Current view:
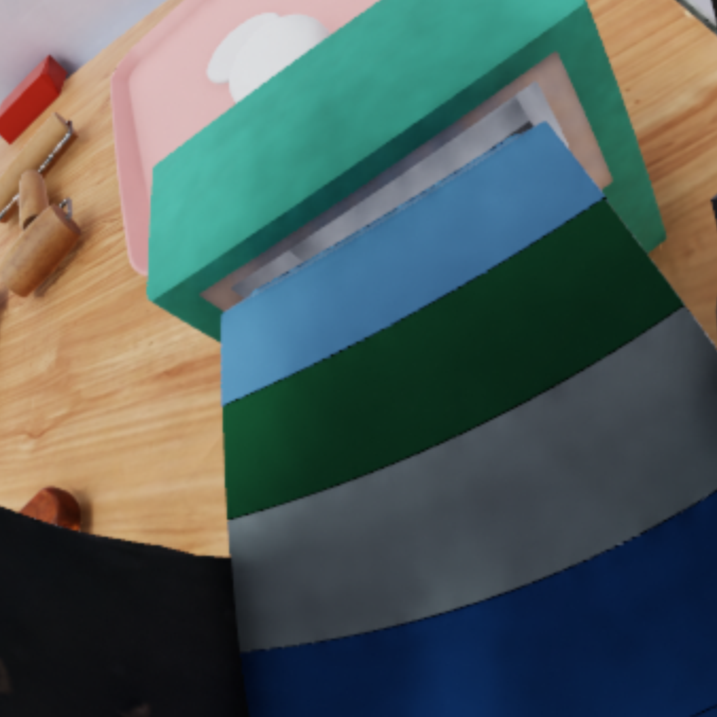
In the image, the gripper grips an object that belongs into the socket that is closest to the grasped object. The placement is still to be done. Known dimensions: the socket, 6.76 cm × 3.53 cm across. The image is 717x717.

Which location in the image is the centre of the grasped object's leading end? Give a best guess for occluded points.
(414, 259)
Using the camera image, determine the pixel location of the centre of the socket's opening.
(423, 240)
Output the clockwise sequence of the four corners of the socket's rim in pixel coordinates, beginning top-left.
(229, 288), (536, 80), (589, 189), (336, 354)
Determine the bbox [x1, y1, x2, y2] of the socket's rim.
[229, 80, 589, 354]
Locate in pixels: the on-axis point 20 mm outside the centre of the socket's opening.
(462, 319)
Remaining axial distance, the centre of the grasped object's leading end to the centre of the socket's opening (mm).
6.3 mm
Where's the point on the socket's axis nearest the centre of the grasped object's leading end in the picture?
(434, 263)
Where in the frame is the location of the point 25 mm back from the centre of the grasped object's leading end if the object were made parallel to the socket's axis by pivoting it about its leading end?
(467, 370)
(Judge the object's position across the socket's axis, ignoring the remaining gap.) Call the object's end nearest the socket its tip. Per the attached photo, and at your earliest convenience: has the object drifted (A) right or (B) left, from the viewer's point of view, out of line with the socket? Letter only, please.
B
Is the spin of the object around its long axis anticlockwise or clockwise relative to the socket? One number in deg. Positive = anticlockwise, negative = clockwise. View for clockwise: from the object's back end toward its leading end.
0
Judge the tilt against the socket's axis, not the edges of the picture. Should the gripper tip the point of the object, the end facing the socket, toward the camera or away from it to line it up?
Toward the camera
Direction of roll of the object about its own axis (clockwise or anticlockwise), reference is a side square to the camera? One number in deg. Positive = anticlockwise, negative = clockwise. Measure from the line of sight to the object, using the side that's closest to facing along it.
19
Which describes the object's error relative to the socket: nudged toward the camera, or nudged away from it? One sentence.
It's nudged toward the camera.
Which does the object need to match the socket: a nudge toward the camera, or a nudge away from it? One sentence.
It needs a nudge away from the camera.
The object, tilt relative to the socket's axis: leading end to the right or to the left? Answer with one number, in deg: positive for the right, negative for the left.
5
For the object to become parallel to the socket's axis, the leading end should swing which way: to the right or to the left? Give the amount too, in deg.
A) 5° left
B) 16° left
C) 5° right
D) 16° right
A
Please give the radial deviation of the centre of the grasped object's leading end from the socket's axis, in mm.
4.7 mm
